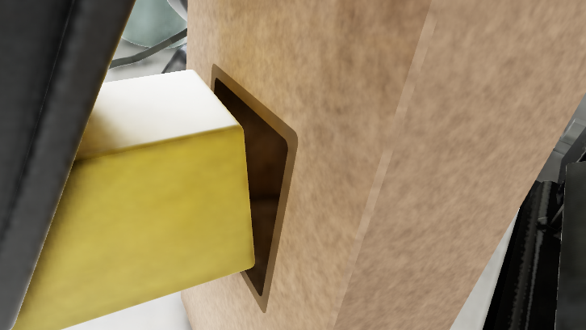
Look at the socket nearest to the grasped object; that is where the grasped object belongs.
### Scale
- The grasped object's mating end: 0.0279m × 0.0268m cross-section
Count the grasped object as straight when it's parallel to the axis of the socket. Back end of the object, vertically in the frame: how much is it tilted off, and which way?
8°, down

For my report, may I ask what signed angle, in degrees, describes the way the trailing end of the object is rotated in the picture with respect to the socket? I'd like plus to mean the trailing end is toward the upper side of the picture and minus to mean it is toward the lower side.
-8°

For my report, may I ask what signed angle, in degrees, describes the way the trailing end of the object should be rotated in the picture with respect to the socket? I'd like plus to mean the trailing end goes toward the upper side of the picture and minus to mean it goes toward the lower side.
+8°

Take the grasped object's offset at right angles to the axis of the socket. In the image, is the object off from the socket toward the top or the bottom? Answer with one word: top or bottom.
top

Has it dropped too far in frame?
No

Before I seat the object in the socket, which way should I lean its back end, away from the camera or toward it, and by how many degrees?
Toward the camera, by 8 degrees.

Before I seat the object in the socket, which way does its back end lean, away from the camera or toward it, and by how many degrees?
Away from the camera, by 8 degrees.

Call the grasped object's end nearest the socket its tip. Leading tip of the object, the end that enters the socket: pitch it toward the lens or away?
Away

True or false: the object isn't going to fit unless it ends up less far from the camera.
False

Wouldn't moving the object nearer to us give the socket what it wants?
No

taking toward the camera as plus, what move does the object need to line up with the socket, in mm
-3 mm
